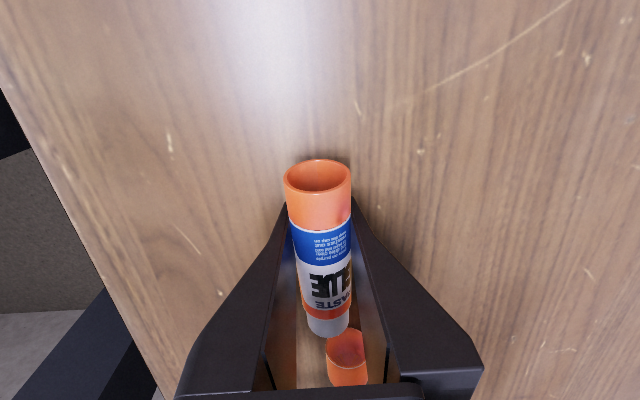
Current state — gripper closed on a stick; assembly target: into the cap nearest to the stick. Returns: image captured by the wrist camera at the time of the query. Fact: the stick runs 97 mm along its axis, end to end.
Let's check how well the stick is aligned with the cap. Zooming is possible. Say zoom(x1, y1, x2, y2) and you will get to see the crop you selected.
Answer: zoom(170, 120, 450, 400)
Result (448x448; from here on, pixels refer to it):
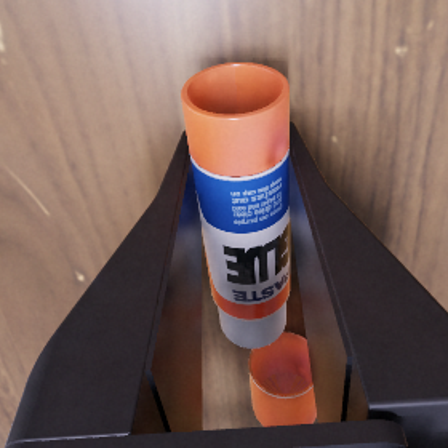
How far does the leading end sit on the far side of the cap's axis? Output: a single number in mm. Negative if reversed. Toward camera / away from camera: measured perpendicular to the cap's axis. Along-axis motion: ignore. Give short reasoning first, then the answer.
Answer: Leading end at [253, 316], cap at [284, 362]
Gap along the axis ≈ 23.1 mm
Pushed straight in, it lands at [256, 358]
Its miss has a component of 4.5 px away from the camera
Scale that way ≈ 2.35 px/mm
Offset = 4.5 / 2.35 = 1.9 mm
=> 1.9
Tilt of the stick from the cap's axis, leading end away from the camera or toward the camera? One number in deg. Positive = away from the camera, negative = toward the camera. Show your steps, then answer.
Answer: If it were straight, the stick would be seen about 40° from end-on
It's seen about 33° from end-on
Its back end leans 40 - 33 = 7° toward the camera, so its leading end points away from the camera
=> 7
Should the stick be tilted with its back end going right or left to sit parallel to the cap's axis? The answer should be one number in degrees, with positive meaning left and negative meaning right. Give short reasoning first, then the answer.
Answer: Leading end at [253, 316]
50 mm back along its center line: [245, 220]
If it were straight, that would be at [244, 205]
The difference has a component of 0.4 px right
At about 3.26 px/mm, that's 0.4 / 3.26 = 0.1 mm
Its back end leans asin(0.1 / 50) = 0° that way
=> 0
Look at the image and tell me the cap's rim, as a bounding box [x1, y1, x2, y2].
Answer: [251, 333, 317, 393]
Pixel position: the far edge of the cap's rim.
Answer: [281, 333]
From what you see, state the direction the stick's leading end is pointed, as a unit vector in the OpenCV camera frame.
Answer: [0.06, 0.81, 0.58]
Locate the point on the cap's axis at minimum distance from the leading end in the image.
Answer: [282, 320]
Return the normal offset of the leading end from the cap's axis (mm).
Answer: 10.8
